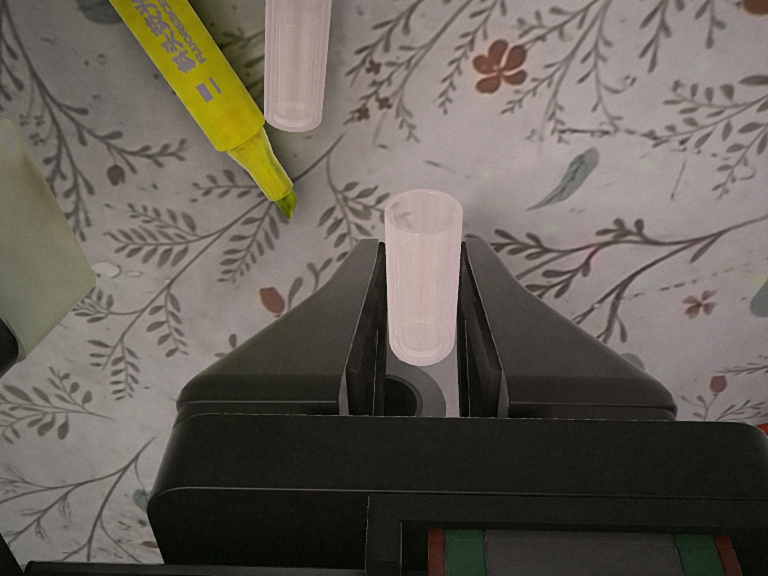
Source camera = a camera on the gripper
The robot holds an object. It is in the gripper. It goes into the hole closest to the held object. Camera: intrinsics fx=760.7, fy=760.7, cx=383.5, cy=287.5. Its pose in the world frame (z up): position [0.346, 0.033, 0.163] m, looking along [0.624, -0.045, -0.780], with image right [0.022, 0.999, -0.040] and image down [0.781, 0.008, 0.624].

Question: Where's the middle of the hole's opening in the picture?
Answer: [378, 404]
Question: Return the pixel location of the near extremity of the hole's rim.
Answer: [378, 434]
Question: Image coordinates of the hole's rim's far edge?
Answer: [378, 376]
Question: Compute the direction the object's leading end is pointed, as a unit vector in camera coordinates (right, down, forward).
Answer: [0.02, 0.75, 0.67]
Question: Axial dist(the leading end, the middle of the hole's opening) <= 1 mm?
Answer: No
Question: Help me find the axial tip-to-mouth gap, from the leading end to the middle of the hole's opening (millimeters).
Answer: 20.9 mm
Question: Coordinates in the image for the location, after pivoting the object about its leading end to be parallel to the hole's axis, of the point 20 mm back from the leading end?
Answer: [422, 271]
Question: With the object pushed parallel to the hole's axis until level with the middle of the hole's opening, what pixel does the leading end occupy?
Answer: [420, 405]
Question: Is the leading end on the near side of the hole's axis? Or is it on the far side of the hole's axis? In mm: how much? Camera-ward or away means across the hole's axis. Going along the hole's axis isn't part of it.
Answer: Near side, 0.5 mm
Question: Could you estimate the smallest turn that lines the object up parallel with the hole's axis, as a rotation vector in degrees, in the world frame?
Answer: [0, -3, 0]
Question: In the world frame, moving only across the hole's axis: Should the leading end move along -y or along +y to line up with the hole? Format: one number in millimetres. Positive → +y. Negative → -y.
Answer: -10.3
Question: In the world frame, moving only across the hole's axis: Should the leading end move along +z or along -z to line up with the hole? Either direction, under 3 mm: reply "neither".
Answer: neither
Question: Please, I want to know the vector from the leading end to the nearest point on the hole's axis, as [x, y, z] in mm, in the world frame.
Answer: [0.0, -10.3, -0.2]
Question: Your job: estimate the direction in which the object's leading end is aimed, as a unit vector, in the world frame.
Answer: [1.00, 0.00, -0.05]
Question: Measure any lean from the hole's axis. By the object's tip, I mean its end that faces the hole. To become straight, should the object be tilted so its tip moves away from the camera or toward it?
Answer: It should be tilted so its tip moves toward the camera.
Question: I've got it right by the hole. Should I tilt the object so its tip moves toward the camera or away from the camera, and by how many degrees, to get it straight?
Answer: Tip toward the camera, 3°
